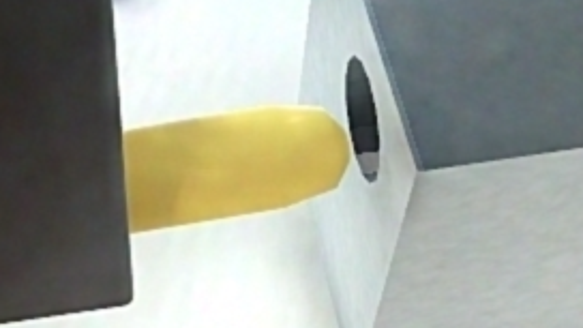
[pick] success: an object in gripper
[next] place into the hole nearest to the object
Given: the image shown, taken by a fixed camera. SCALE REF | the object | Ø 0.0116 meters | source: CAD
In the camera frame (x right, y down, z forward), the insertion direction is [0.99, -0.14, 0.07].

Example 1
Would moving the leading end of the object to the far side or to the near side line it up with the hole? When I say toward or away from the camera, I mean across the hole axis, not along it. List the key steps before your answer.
Leading end at [345, 145], hole at [361, 119]
Gap along the axis ≈ 3.2 mm
Pushed straight in, it lands at [374, 140]
Its miss has a component of 9.7 px to the near side
Scale that way ≈ 2.08 px/mm
Offset = 9.7 / 2.08 = 4.7 mm
Final answer: Far side

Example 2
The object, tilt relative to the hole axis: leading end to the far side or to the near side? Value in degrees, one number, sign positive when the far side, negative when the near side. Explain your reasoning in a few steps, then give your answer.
If it were straight, the object would be seen about 78° from end-on
It's seen about 79° from end-on
Its tail end leans 79 - 78 = 1° to the far side, so its leading end points to the near side
Final answer: -1
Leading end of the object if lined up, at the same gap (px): [333, 123]
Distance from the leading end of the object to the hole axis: 5.3 mm
